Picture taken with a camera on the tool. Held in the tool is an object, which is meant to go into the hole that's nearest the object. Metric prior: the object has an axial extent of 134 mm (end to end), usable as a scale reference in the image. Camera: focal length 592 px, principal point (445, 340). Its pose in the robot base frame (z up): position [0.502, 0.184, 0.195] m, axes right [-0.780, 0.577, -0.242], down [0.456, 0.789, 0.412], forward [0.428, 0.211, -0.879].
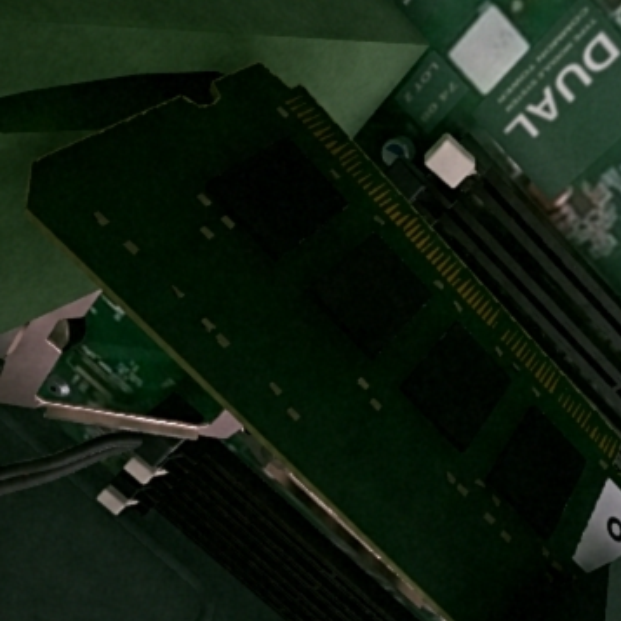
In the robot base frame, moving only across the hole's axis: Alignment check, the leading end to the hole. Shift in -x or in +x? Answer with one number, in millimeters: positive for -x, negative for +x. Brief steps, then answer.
Move right ≈ -0.2 mm, along [-0.84, -0.13, -0.52]
Move away from the camera ≈ 2.5 mm, along [0.52, 0.08, -0.85]
x: -0.2 × -0.84 + 2.5 × 0.52 = 1.5 mm
Answer: -1.5

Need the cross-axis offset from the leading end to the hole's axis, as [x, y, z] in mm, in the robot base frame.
[1.4, 0.2, -2.0]

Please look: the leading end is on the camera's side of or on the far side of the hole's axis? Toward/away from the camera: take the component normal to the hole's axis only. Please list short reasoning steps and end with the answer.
Leading end at (155, 109), hole at (143, 100)
Gap along the axis ≈ 2.4 mm
Pushed straight in, it lands at (135, 89)
Its miss has a component of 13.3 px towards the camera
Scale that way ≈ 5.39 px/mm
Offset = 13.3 / 5.39 = 2.5 mm
Answer: camera's side

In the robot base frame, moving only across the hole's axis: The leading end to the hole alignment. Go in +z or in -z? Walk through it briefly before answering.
Move right ≈ -0.2 mm, along [-0.84, -0.13, -0.52]
Move away from the camera ≈ 2.5 mm, along [0.52, 0.08, -0.85]
z: -0.2 × -0.52 + 2.5 × -0.85 = -2.0 mm
Answer: -z

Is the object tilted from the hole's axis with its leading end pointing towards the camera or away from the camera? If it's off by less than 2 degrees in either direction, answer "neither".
neither

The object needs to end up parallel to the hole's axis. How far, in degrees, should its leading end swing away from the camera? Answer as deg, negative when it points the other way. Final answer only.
1

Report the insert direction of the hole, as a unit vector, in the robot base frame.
[0.16, -0.99, 0.00]

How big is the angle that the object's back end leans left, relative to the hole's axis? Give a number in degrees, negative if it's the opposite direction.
1

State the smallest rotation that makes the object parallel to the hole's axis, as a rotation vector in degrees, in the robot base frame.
[0, 0, 1]

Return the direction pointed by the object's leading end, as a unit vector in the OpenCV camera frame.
[-0.67, -0.72, -0.16]

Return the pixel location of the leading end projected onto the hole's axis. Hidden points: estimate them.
(162, 119)

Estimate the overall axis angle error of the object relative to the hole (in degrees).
1 degree
